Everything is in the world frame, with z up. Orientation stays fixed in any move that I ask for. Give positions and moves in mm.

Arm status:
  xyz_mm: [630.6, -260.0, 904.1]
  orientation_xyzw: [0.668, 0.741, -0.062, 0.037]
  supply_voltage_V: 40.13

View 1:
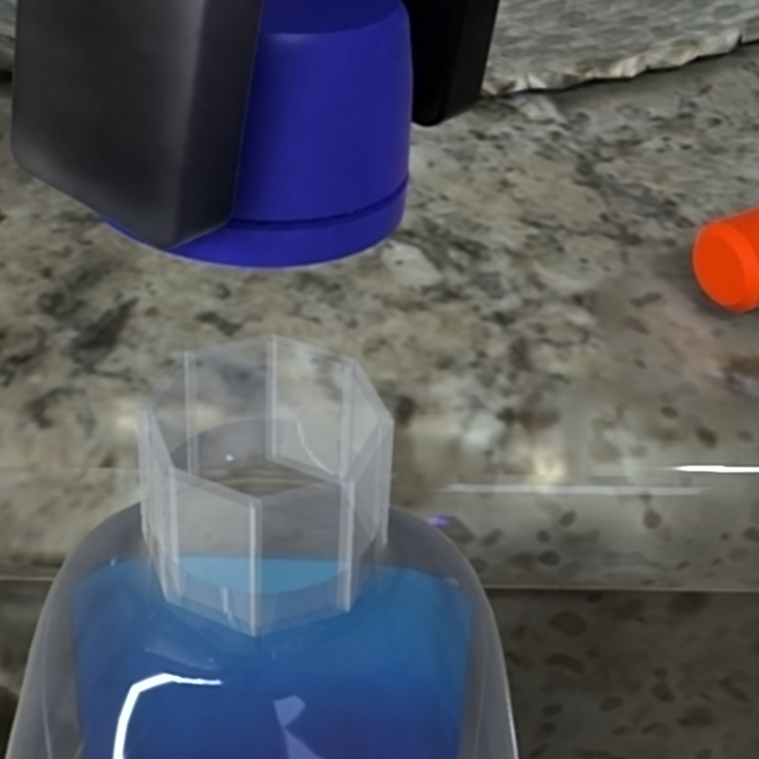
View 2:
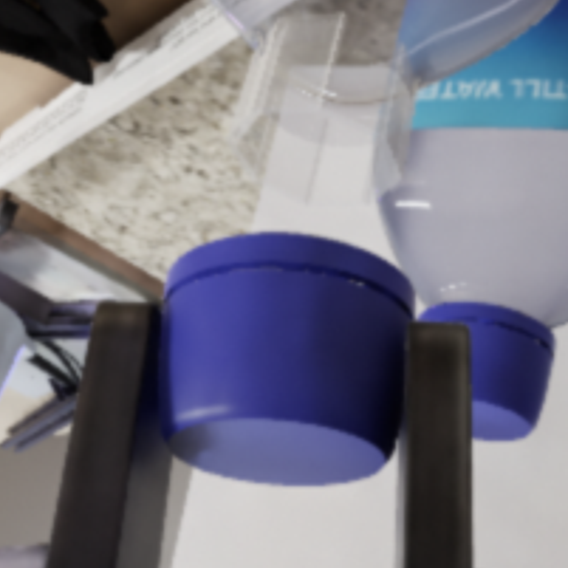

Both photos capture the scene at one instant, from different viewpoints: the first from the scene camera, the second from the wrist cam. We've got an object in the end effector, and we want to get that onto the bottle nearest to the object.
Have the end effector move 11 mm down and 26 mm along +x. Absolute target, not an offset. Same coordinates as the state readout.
[656.6, -260.0, 893.1]
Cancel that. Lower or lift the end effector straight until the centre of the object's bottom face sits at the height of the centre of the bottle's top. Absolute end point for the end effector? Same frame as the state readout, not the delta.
[630.6, -260.0, 880.5]
